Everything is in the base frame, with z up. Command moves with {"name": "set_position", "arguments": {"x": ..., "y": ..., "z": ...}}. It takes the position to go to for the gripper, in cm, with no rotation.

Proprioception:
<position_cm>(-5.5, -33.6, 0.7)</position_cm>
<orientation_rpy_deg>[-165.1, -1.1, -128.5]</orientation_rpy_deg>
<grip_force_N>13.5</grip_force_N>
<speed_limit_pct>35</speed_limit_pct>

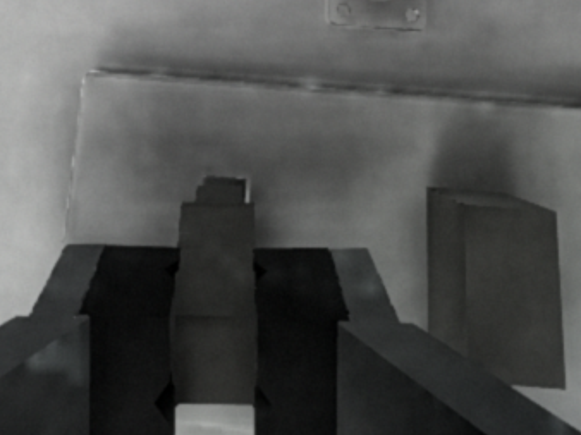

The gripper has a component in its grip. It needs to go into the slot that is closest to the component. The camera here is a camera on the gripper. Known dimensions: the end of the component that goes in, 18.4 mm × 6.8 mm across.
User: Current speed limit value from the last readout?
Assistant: 35%

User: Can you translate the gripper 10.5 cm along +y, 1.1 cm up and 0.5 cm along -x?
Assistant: {"name": "set_position", "arguments": {"x": -6.0, "y": -23.1, "z": 1.8}}
